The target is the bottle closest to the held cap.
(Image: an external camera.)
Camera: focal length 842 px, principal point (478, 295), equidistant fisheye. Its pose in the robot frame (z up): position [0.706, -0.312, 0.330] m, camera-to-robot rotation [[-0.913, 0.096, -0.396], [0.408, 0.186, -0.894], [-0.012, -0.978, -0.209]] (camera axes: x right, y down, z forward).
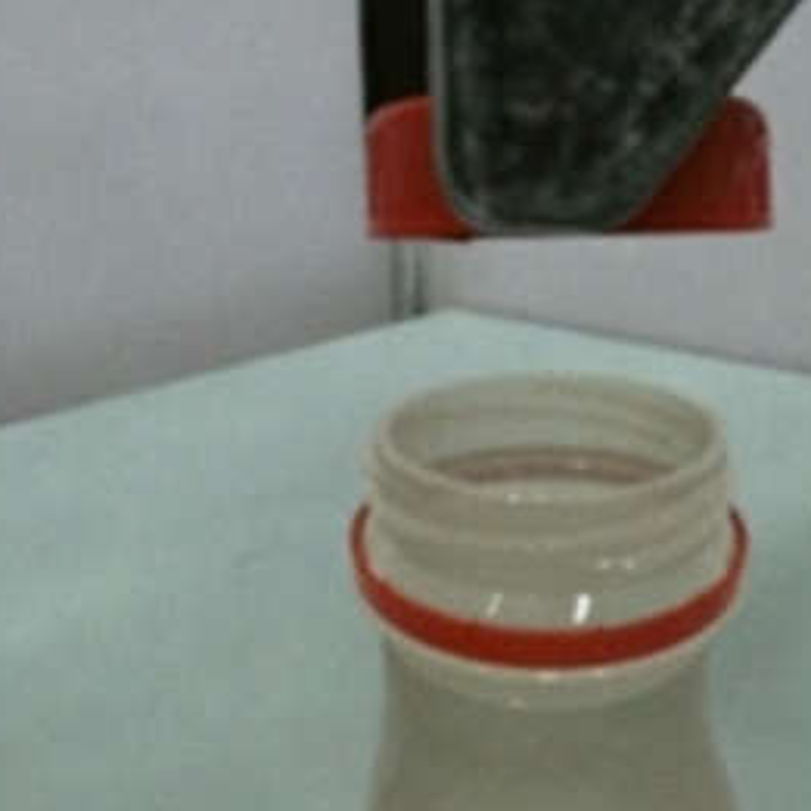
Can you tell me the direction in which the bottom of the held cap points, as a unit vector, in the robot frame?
[0.03, 0.12, -0.99]
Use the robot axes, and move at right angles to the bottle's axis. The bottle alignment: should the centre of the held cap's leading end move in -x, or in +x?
+x
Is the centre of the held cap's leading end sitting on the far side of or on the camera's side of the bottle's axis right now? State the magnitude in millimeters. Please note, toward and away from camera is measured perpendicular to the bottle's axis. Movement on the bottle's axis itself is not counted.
6 mm to the far side
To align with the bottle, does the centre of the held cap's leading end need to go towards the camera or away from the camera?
towards
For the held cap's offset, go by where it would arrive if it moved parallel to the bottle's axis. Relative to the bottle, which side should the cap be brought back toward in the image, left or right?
Left
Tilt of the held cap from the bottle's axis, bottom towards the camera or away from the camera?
towards
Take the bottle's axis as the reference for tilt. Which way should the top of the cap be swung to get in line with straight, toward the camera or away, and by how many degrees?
Toward the camera, 7°
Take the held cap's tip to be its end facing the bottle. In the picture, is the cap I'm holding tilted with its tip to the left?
No
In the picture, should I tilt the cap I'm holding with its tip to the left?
Yes
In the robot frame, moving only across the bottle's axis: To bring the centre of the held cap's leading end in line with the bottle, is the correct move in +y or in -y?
+y
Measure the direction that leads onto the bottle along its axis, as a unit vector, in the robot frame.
[0.00, 0.00, -1.00]
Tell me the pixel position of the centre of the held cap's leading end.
(569, 232)
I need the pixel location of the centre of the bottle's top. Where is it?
(551, 422)
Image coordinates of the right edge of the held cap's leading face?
(768, 229)
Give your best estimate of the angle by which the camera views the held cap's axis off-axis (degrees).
89
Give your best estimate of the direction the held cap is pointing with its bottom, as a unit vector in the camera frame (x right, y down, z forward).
[0.03, 1.00, 0.09]
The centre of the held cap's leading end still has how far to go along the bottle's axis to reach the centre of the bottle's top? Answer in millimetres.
17 mm
